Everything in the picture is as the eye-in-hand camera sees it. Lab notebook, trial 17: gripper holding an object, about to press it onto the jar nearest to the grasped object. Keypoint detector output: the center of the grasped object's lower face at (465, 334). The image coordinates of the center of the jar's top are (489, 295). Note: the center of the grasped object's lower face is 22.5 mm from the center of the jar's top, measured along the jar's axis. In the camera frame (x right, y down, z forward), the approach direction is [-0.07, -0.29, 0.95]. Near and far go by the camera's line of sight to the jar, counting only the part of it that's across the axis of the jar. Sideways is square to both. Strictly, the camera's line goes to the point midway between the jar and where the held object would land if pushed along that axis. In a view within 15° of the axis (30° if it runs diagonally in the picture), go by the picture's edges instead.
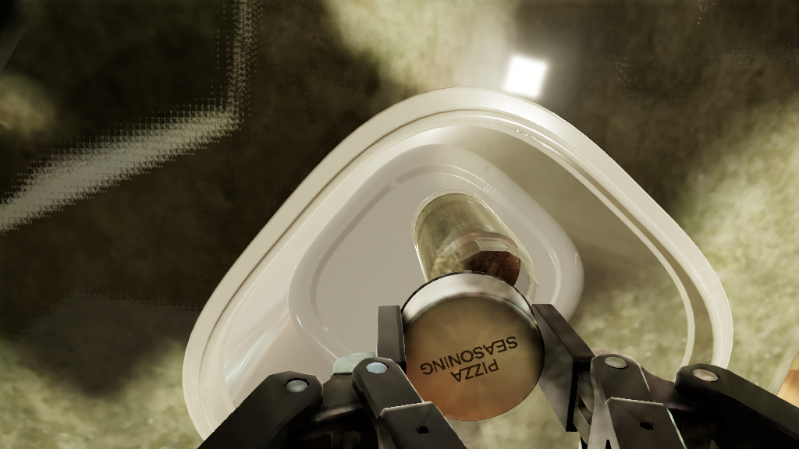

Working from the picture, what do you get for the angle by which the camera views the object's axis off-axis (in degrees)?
30.6

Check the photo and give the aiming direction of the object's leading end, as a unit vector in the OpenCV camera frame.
[0.01, -0.31, 0.95]

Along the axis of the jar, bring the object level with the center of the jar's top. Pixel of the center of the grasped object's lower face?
(453, 303)

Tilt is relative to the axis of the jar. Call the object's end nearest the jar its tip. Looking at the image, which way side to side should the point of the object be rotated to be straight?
Left

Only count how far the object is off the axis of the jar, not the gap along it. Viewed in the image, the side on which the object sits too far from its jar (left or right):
Left

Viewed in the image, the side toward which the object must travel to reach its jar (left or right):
Right
